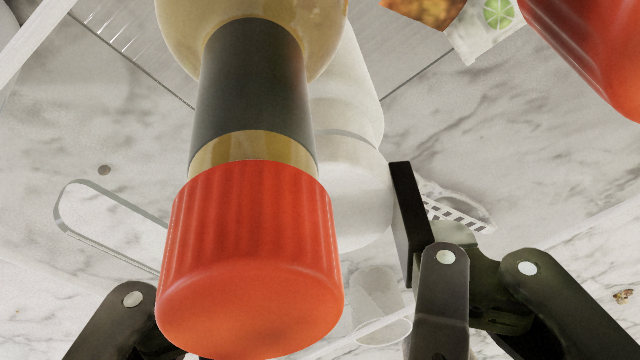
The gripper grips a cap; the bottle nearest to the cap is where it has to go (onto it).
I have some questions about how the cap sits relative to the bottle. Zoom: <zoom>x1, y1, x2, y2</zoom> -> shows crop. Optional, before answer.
<zoom>210, 60, 450, 300</zoom>
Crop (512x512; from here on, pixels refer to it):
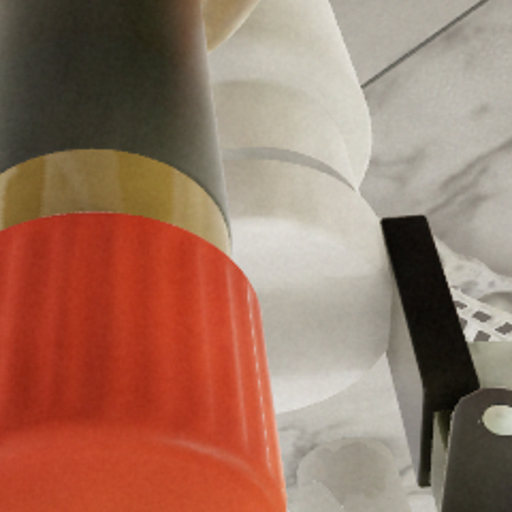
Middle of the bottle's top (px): (245, 246)
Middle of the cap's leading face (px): (242, 267)
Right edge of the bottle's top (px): (368, 225)
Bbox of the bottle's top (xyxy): [119, 147, 367, 329]
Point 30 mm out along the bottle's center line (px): (269, 390)
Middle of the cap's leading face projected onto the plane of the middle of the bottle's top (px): (240, 254)
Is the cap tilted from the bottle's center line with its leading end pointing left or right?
Right
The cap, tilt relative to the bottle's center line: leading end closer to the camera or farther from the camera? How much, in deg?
Closer, 1 deg
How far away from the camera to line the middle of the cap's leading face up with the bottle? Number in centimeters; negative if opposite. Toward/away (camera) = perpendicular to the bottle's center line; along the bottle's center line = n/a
-0.17
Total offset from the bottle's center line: 0.19 cm
